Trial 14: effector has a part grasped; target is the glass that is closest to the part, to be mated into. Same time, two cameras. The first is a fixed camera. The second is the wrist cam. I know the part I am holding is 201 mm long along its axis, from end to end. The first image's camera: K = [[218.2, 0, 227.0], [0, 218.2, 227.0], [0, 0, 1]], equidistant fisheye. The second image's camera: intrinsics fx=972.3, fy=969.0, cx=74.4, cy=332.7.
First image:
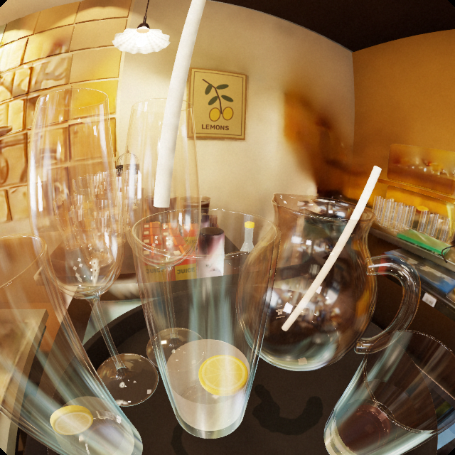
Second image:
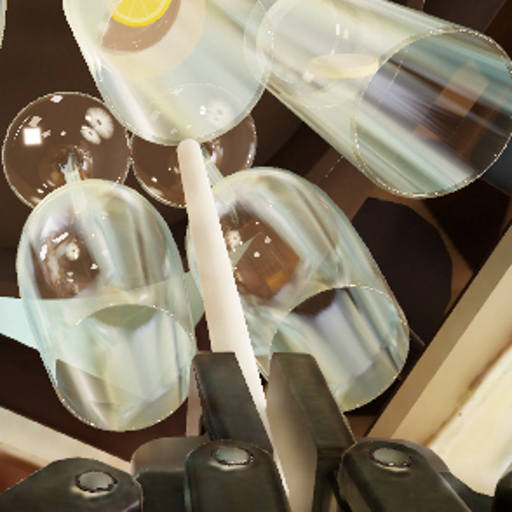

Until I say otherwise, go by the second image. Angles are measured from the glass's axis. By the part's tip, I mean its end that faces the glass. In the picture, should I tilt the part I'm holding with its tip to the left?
Yes
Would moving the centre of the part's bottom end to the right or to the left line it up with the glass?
left
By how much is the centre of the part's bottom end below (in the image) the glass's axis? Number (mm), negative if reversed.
31
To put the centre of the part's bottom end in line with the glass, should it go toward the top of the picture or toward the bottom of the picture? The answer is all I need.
up
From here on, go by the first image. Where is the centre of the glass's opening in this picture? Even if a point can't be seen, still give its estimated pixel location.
[205, 225]
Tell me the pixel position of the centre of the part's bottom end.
[161, 206]
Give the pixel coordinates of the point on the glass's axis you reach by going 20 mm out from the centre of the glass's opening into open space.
[206, 175]
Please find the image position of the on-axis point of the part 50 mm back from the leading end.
[173, 107]
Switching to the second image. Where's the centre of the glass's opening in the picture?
[184, 57]
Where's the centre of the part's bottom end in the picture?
[188, 150]
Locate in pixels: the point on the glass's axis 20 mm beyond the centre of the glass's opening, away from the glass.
[197, 69]
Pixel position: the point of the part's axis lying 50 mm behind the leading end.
[198, 196]
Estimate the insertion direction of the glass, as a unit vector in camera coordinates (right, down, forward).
[-0.10, -0.44, 0.89]
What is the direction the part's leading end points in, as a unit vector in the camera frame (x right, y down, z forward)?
[0.05, -0.44, 0.90]
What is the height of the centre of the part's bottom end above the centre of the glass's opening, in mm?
3 mm
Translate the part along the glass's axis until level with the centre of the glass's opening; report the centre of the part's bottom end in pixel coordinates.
[186, 148]
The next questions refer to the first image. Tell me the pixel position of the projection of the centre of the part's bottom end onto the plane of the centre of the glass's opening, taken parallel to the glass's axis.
[161, 211]
